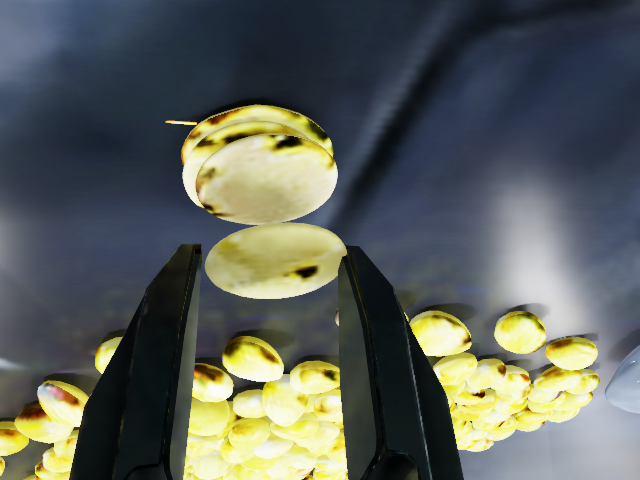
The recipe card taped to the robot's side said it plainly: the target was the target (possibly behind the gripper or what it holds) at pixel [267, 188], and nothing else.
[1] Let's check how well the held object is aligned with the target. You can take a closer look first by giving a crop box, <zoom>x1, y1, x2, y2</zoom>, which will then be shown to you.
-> <zoom>170, 100, 400, 330</zoom>
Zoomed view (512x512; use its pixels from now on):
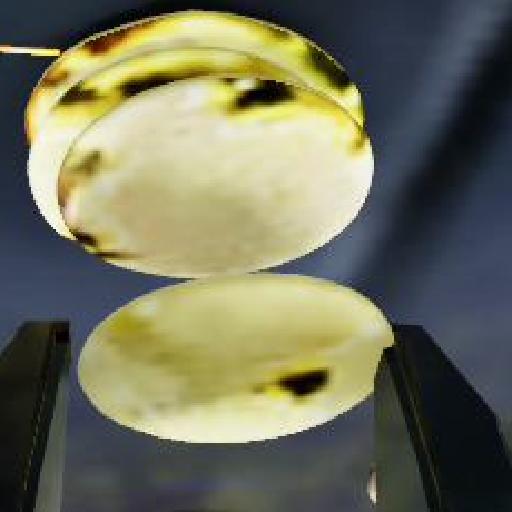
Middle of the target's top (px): (216, 196)
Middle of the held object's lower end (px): (236, 349)
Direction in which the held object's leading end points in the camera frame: [-0.13, -0.85, 0.51]
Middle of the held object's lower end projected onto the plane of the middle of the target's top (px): (223, 236)
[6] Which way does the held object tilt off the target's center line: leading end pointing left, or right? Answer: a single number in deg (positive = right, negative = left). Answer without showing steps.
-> 1
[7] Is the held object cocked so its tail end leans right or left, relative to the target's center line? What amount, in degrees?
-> Left, 1°
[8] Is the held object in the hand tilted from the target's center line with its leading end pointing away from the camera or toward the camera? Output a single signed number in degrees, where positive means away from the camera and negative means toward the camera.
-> -1
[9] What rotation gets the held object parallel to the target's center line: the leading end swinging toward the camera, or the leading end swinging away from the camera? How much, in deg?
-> Away, 1°
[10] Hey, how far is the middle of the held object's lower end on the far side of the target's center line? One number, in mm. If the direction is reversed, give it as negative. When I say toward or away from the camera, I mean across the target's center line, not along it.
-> 7.3
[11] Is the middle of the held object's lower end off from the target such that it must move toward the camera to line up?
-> Yes
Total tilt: 1°
